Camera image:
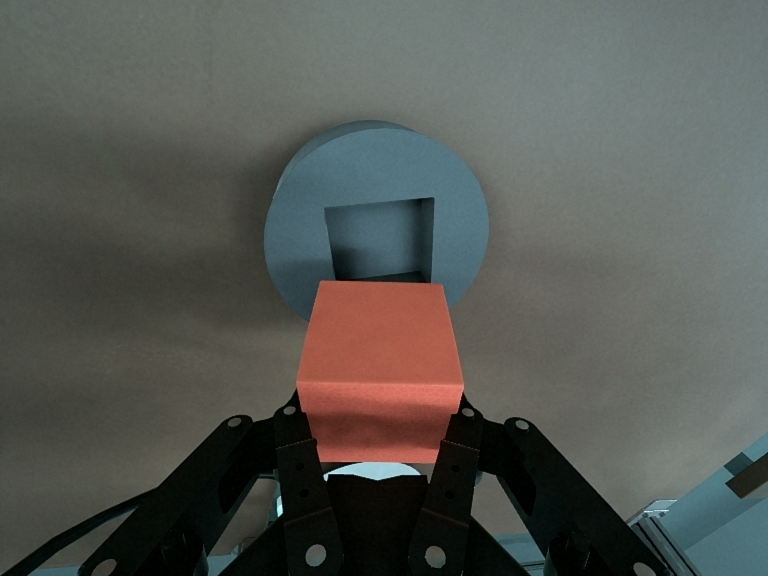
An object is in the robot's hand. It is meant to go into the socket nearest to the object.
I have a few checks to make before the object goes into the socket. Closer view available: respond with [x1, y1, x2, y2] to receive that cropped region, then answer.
[140, 110, 520, 490]
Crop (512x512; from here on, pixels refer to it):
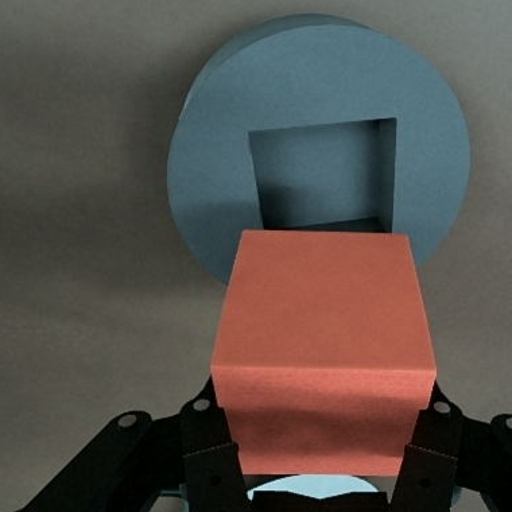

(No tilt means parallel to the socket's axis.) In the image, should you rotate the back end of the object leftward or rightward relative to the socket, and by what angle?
Rightward, 12°

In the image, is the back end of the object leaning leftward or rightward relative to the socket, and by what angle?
Leftward, 12°

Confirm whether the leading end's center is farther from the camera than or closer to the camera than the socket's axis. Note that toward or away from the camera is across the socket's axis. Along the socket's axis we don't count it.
farther

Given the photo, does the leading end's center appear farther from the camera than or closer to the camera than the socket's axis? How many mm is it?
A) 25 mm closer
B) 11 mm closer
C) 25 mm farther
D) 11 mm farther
C

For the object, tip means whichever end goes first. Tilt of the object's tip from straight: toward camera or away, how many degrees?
Toward, 3°

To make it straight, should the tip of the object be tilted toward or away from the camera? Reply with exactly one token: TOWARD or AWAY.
AWAY

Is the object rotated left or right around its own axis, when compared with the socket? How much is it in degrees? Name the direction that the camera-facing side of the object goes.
right, 3°

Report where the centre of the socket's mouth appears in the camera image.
(326, 192)

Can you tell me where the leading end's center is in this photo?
(323, 289)

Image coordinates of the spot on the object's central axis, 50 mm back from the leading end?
(322, 399)

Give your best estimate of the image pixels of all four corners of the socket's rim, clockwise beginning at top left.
(246, 131), (397, 116), (391, 241), (264, 259)

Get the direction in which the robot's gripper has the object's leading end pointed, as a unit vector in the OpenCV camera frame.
[0.00, -0.62, 0.79]

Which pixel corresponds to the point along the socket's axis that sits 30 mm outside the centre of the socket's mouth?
(340, 226)

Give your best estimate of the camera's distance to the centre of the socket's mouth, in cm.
19.5 cm

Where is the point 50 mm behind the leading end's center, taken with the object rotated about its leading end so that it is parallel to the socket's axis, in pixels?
(350, 387)

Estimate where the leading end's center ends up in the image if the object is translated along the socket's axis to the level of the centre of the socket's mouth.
(312, 247)
